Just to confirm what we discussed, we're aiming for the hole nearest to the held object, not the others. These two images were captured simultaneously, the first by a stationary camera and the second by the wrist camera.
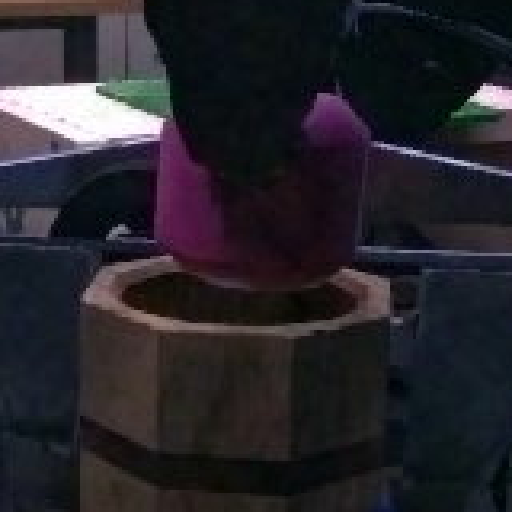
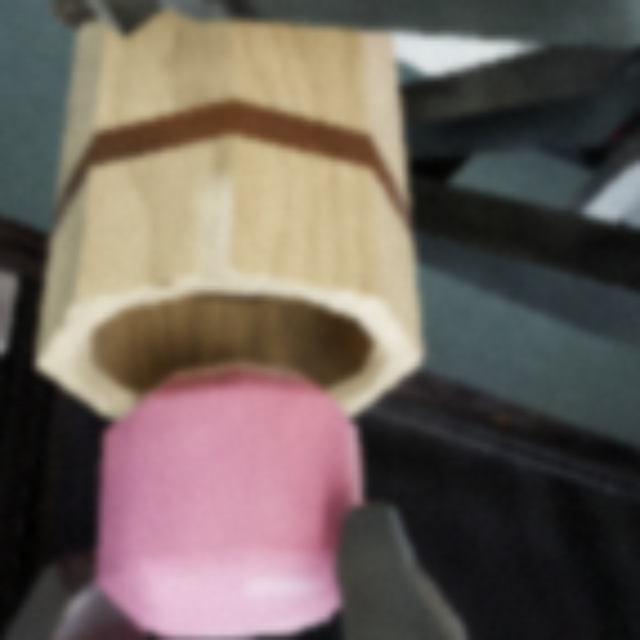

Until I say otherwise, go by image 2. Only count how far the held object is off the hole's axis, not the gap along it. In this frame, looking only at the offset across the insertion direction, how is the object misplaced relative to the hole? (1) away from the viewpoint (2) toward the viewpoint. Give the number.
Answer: 1

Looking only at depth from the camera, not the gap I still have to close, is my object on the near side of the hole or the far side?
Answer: It's on the far side.

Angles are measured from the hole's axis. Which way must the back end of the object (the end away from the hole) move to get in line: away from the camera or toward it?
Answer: Toward it

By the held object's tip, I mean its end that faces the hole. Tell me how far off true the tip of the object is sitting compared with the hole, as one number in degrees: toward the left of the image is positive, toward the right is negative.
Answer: 1.5°

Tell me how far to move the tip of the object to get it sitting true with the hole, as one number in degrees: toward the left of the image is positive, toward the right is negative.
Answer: -1.5°
